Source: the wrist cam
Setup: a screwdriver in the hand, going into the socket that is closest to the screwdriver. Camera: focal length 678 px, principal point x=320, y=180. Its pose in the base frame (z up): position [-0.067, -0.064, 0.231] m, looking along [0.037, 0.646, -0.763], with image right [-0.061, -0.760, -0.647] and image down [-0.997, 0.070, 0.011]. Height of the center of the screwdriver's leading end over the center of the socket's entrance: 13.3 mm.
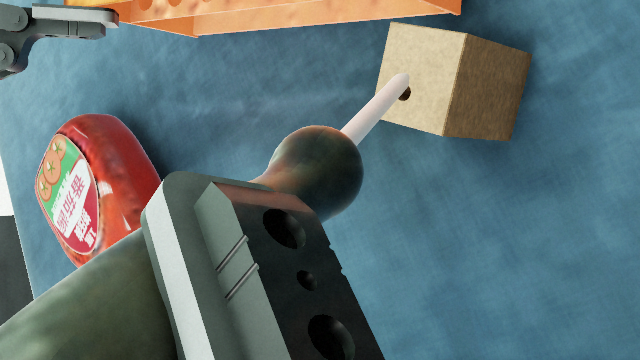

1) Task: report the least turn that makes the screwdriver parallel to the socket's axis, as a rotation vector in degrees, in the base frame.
[-16, 23, 0]

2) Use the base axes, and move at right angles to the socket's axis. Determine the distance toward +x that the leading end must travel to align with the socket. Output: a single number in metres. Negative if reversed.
-0.0027

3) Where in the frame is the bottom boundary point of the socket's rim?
x=401, y=101

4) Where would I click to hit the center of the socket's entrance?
x=403, y=92

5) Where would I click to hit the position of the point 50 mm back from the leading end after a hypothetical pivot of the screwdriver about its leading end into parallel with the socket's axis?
x=308, y=58

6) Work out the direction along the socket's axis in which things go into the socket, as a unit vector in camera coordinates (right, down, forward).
[0.65, -0.01, 0.76]

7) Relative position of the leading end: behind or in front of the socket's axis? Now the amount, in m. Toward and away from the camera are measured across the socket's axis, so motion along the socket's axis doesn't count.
in front, 0.0086 m

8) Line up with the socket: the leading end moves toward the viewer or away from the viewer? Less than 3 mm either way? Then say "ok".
away

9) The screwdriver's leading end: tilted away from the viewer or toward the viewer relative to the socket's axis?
away

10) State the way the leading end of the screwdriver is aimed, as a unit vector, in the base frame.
[0.39, 0.27, -0.88]

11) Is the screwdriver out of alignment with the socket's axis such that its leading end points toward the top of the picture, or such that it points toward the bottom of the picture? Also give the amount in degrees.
up, 17.1°

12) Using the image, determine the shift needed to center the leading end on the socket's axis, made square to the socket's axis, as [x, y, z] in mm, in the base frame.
[-2.7, 9.9, 0.0]

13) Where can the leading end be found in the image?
x=405, y=76

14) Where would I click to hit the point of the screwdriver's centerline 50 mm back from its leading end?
x=363, y=122

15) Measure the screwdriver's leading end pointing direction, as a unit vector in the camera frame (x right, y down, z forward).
[0.34, -0.38, 0.86]

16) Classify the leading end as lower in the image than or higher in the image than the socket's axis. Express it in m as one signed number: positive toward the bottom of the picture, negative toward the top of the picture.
-0.0055

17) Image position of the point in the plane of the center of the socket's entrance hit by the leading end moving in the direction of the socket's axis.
x=426, y=80
